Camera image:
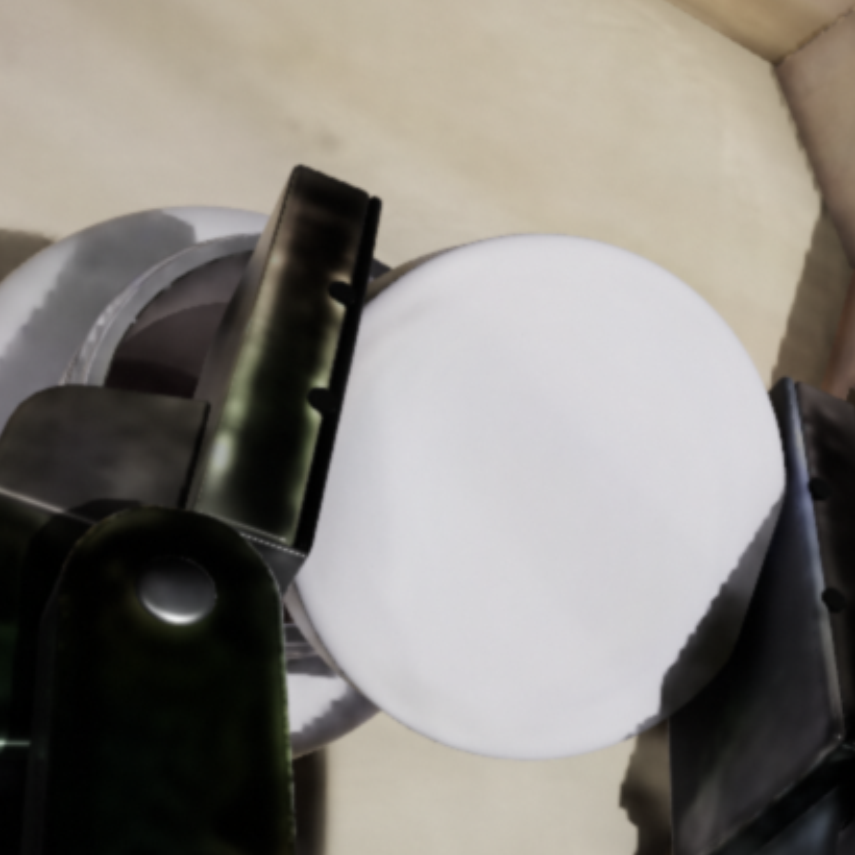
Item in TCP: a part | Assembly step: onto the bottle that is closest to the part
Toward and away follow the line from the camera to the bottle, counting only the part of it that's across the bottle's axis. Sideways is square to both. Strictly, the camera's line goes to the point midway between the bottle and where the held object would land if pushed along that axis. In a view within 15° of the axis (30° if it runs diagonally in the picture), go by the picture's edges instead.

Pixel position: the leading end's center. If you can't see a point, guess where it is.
(507, 487)
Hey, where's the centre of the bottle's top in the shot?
(296, 432)
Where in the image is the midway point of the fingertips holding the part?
(536, 360)
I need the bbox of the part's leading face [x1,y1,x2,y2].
[259, 242, 730, 733]
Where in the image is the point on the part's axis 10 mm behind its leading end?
(544, 495)
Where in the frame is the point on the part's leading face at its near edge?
(280, 595)
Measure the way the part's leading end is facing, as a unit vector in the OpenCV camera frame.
[-0.31, 0.01, 0.95]
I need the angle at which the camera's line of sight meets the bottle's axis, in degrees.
18°
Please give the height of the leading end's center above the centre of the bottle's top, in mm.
7.3 mm
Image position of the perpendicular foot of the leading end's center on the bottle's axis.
(321, 415)
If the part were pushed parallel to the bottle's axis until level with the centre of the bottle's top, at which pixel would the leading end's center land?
(474, 499)
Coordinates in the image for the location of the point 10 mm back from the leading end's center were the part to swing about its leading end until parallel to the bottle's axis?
(559, 468)
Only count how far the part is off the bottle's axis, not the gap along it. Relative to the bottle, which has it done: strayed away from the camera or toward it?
away
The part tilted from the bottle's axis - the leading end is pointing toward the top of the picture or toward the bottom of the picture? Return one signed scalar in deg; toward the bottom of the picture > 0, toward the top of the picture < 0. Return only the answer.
-7
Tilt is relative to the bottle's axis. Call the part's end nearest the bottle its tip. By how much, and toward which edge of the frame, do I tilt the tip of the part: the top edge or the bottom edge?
7° toward the bottom edge
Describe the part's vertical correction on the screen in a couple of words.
Move it up
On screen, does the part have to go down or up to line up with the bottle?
Up
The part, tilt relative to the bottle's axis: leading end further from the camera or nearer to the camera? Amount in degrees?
Further, 12°
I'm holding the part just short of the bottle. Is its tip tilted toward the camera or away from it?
Away from the camera.
